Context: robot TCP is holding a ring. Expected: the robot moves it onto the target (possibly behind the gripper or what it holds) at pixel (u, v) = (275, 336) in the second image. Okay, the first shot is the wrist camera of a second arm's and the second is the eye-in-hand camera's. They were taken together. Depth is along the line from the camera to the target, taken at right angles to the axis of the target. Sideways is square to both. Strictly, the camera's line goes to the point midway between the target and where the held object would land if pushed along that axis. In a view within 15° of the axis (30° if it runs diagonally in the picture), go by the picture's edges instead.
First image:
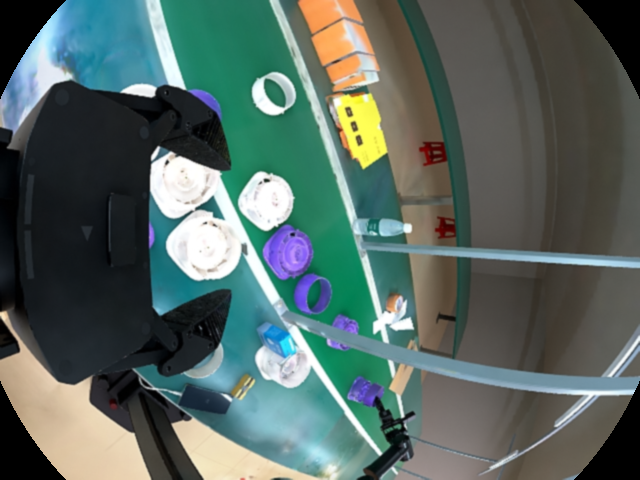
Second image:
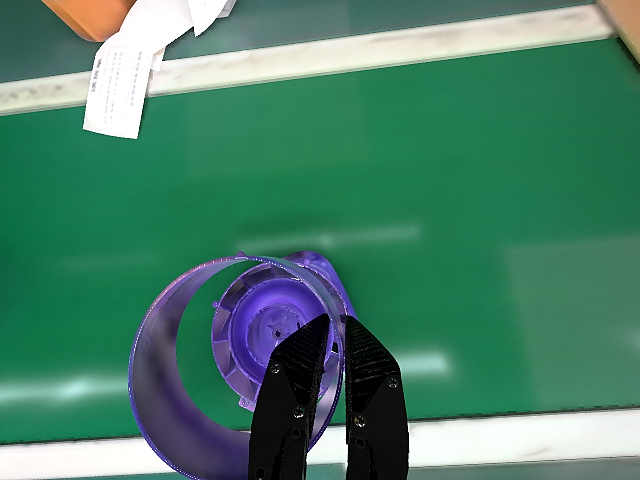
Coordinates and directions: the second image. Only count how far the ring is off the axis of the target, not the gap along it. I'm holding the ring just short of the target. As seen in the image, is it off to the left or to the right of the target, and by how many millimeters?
To the left, 8.2 mm

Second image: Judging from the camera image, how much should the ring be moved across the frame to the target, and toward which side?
8.2 mm toward the right

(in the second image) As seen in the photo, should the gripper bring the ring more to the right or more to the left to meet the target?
It should bring it more to the right.

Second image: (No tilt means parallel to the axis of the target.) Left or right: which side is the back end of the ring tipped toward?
Right

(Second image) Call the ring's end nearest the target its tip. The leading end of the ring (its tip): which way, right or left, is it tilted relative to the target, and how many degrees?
Left, 4°
